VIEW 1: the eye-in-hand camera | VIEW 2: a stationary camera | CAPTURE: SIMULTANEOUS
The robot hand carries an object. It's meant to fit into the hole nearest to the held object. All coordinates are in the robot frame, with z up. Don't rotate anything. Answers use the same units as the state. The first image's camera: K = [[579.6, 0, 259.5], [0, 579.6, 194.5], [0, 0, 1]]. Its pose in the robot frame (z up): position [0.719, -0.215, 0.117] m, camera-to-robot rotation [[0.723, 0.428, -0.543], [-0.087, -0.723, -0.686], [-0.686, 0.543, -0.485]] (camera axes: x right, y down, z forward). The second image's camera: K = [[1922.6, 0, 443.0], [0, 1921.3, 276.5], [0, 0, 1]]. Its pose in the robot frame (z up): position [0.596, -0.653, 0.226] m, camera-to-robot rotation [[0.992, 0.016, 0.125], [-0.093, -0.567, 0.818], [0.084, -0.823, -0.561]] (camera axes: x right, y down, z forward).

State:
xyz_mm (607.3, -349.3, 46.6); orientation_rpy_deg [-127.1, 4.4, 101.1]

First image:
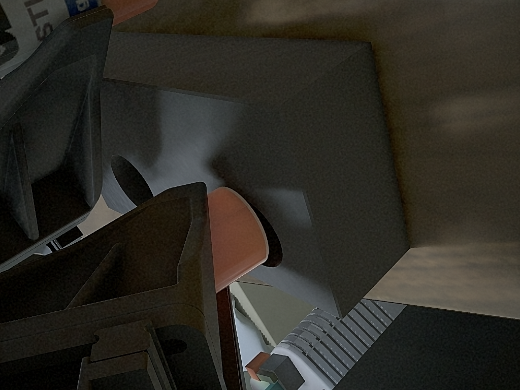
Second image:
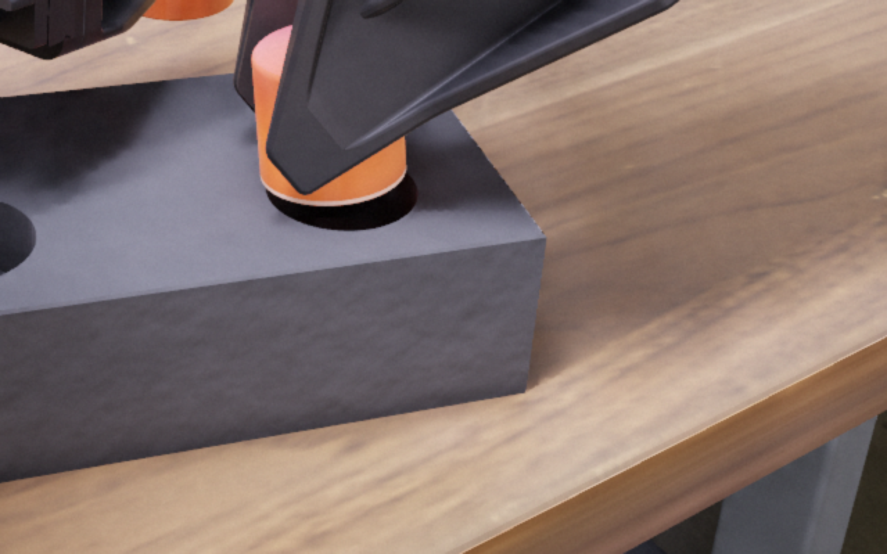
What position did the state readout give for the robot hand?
(607.3, -349.3, 46.6)
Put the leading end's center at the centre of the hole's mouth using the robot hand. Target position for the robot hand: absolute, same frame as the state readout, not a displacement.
(608.8, -352.5, 44.7)
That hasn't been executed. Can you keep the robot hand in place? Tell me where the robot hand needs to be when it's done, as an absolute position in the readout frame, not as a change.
(607.3, -349.3, 46.6)
